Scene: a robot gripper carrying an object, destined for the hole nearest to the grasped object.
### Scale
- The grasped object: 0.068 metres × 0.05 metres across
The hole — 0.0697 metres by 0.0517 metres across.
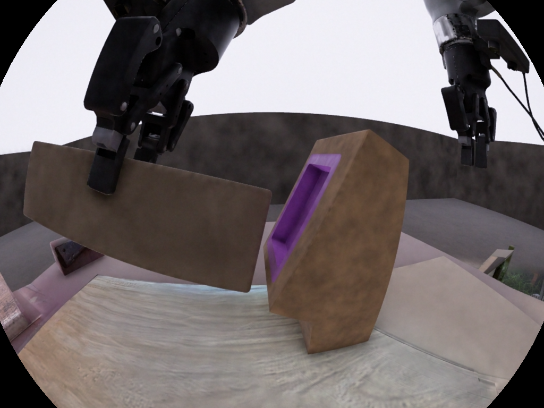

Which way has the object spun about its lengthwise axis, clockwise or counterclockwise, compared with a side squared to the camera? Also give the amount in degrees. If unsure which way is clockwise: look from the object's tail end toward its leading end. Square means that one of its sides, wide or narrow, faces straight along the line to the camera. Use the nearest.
clockwise, 10°
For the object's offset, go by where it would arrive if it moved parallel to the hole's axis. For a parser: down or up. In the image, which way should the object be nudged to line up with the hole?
up
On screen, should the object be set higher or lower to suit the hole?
higher
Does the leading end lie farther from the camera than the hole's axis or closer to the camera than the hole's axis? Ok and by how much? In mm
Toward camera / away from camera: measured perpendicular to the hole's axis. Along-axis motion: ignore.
Can't tell exactly from this view: somewhere between 3.0 mm farther and 13.0 mm farther. I'd look again from closer, or from another side.
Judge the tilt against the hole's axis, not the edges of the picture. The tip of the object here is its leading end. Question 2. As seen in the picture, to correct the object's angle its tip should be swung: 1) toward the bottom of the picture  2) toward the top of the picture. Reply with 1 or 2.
1
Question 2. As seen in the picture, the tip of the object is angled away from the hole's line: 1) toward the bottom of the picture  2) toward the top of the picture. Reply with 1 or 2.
2
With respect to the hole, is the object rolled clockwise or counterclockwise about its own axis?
counterclockwise
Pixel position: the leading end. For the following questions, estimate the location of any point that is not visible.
(257, 237)
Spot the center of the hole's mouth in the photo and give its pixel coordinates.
(295, 209)
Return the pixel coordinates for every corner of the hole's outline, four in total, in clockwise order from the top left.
(308, 163), (332, 167), (277, 269), (271, 237)
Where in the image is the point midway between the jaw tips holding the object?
(119, 194)
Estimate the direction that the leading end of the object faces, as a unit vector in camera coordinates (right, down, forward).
[0.96, 0.22, 0.18]
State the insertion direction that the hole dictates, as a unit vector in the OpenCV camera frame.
[0.90, 0.41, 0.17]
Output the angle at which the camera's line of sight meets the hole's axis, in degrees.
73°
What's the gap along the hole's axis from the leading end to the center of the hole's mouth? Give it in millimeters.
15.8 mm
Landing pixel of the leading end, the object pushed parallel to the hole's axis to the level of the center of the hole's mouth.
(276, 245)
